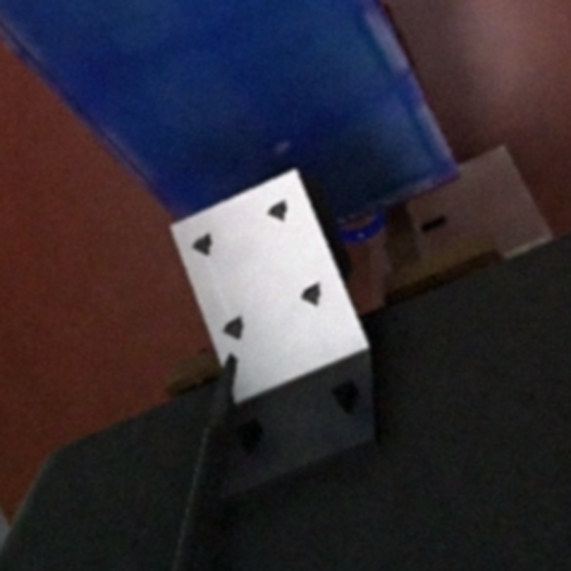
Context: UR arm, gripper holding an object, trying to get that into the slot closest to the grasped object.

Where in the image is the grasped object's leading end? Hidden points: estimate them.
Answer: (366, 237)

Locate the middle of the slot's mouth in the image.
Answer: (415, 232)

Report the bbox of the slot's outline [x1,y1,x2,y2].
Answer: [387, 215, 444, 248]

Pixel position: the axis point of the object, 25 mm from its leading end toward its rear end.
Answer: (335, 191)

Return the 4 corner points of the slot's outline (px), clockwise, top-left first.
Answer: (387, 240), (442, 215), (444, 223), (388, 248)

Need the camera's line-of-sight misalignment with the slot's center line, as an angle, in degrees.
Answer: 52.2°

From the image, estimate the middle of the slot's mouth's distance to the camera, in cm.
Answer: 23.3 cm

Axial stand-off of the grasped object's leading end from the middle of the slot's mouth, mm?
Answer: 17 mm

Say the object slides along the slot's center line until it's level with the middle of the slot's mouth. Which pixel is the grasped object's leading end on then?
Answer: (390, 274)

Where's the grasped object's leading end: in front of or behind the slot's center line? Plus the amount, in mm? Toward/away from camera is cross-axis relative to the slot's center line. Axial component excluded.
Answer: In front, 10 mm

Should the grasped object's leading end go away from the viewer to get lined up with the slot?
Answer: Yes

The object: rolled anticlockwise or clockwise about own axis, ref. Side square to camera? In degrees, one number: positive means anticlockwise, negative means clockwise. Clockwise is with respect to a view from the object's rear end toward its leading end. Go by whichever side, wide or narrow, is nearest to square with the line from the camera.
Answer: -19.0

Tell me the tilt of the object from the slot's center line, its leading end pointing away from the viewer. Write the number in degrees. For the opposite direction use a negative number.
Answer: 15.1

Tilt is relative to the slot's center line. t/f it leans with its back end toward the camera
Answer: true

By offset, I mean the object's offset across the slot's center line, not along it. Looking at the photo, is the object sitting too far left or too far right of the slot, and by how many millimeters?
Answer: Too far left, 15 mm

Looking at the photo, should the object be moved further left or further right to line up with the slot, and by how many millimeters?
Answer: Further right, 15 mm

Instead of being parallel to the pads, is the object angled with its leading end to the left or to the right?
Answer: Left
